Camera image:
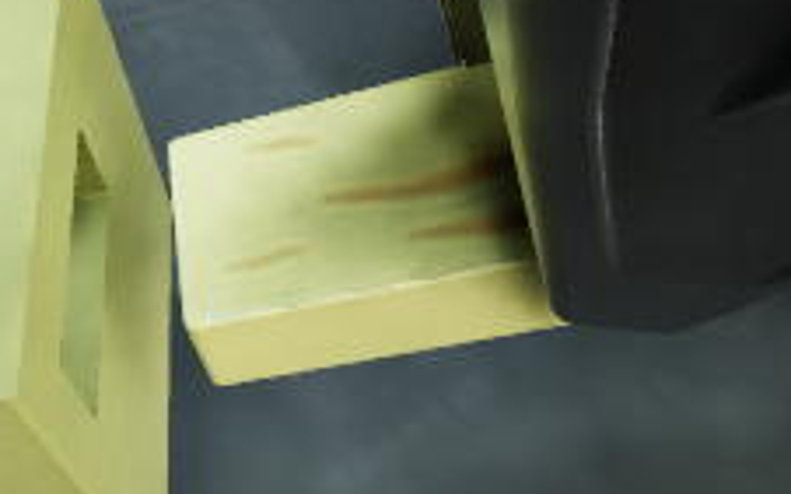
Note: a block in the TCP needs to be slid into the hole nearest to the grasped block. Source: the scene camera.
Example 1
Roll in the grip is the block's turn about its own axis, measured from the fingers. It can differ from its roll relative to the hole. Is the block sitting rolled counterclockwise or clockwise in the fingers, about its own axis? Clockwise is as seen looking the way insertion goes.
clockwise
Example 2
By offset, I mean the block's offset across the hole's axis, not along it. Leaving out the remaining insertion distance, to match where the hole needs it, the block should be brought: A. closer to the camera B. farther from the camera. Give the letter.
A
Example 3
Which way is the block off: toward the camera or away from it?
Away from the camera, 6 mm.
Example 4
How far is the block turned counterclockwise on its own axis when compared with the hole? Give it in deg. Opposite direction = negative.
-7
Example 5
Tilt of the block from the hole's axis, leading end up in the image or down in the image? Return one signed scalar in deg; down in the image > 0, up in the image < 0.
7
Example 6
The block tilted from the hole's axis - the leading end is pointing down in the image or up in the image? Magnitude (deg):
down, 7 degrees
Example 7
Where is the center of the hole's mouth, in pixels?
(87, 268)
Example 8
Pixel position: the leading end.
(187, 258)
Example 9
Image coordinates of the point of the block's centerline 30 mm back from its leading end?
(495, 190)
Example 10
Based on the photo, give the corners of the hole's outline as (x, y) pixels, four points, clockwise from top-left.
(79, 124), (109, 194), (96, 420), (59, 365)
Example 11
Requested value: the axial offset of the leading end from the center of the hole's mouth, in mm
9 mm
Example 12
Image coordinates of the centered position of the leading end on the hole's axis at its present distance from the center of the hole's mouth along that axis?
(177, 260)
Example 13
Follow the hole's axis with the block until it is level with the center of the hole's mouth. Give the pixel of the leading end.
(102, 265)
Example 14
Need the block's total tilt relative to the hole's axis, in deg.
7 degrees
